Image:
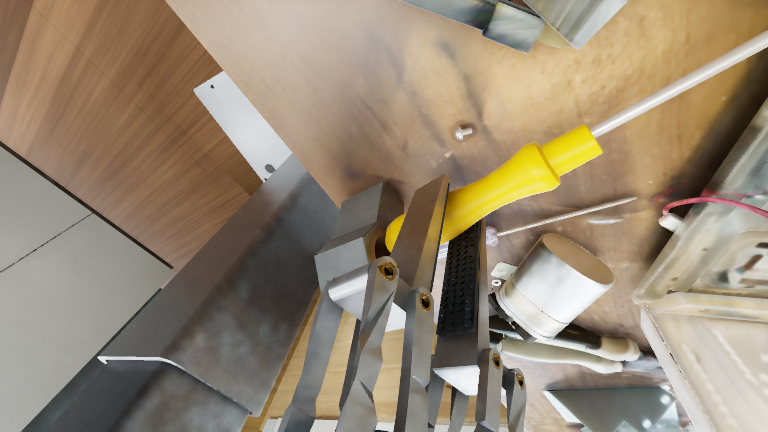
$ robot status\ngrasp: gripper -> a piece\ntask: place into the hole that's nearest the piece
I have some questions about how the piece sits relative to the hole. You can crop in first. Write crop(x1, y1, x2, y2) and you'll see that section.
crop(330, 120, 570, 360)
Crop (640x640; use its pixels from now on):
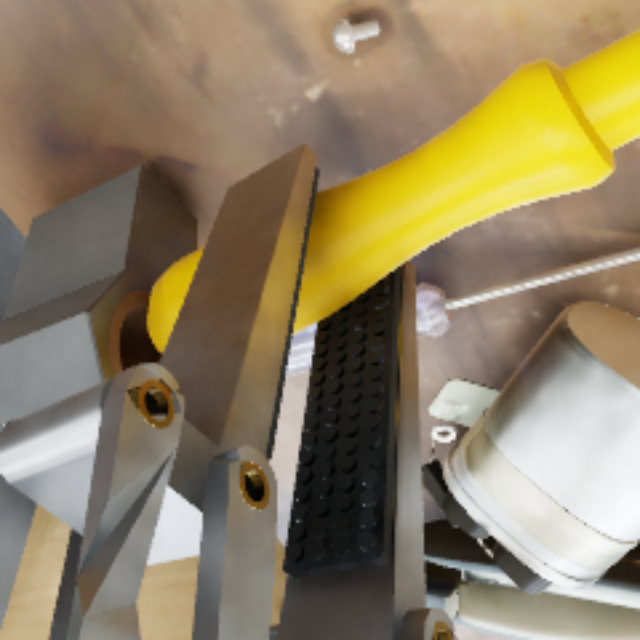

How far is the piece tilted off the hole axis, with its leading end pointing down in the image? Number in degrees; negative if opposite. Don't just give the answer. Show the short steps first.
Leading end at (167, 333)
50 mm back along its center line: (330, 244)
If it were straight, that would be at (351, 269)
The difference has a component of 29.5 px up in the image
At about 4.6 px/mm, that's 29.5 / 4.6 = 6.4 mm
Its rear end leans asin(6.4 / 50) = 7° that way, so its leading end points down in the image
Answer: +7

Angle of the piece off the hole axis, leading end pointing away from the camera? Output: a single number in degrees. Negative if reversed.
+7

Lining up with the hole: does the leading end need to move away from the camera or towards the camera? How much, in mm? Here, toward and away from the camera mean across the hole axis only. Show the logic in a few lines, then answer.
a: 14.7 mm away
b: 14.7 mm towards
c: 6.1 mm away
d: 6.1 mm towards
Leading end at (167, 333), hole at (160, 367)
Gap along the axis ≈ 1.3 mm
Pushed straight in, it lands at (163, 334)
Its miss has a component of 12.8 px away from the camera
Scale that way ≈ 2.09 px/mm
Offset = 12.8 / 2.09 = 6.1 mm
Answer: d

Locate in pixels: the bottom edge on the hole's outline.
(181, 431)

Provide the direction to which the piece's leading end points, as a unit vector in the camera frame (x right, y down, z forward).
[-0.69, 0.44, 0.58]
